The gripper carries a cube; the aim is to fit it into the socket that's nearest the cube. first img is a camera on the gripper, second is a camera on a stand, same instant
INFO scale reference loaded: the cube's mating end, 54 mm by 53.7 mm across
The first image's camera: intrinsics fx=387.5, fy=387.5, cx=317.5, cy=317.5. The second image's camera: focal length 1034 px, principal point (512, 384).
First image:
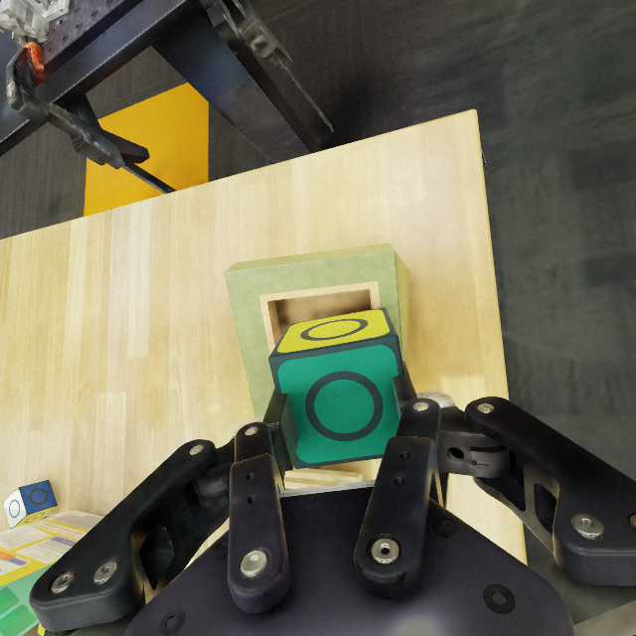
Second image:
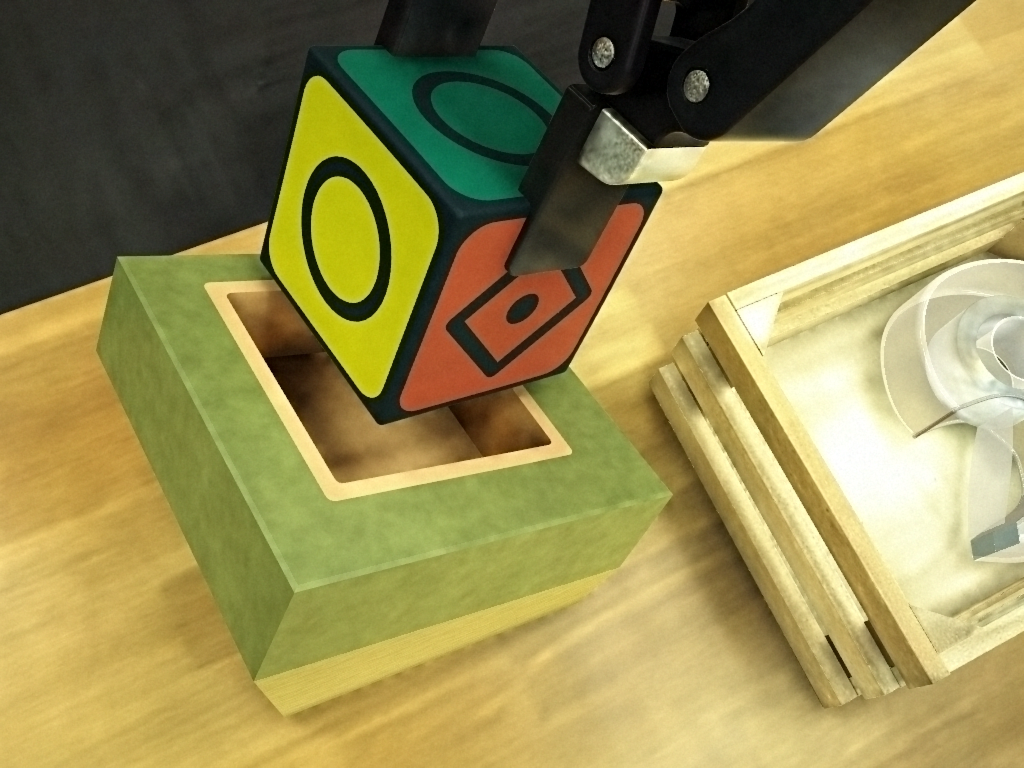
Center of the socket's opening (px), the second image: (392, 369)

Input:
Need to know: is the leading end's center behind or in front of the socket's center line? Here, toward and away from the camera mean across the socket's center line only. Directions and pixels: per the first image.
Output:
Behind
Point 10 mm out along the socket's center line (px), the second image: (407, 336)
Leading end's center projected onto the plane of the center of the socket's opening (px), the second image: (406, 336)
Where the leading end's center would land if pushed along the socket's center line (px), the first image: (345, 357)
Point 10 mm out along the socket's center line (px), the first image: (324, 350)
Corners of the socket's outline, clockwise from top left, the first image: (266, 301), (371, 288), (380, 383), (283, 392)

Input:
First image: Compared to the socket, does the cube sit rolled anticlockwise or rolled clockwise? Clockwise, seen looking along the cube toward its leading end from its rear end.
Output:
Anticlockwise

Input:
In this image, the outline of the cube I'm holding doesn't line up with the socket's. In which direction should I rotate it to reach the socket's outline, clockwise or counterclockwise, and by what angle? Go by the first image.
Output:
Clockwise, 4°.
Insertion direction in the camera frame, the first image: [0.05, -0.32, 0.95]

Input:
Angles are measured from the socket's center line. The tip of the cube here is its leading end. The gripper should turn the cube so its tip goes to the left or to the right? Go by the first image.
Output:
So the tip goes to the left.

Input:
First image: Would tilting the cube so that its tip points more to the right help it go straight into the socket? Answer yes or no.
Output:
no
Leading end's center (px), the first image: (345, 361)

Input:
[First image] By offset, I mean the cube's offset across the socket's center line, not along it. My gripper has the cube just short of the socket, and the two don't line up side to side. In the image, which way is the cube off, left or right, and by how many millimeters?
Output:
Right, 11 mm

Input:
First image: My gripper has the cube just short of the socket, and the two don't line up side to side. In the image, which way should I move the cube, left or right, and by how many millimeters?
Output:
Left, 11 mm
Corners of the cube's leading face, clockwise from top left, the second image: (256, 259), (443, 230), (567, 374), (378, 429)
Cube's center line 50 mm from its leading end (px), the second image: (483, 133)
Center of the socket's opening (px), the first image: (325, 343)
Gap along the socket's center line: 6 mm

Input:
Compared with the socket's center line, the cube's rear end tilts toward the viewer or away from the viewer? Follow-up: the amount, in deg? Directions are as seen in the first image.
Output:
Toward, 5°

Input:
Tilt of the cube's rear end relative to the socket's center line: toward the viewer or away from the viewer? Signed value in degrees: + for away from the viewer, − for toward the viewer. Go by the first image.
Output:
-5
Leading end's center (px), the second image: (415, 317)
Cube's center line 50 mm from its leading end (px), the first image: (343, 401)
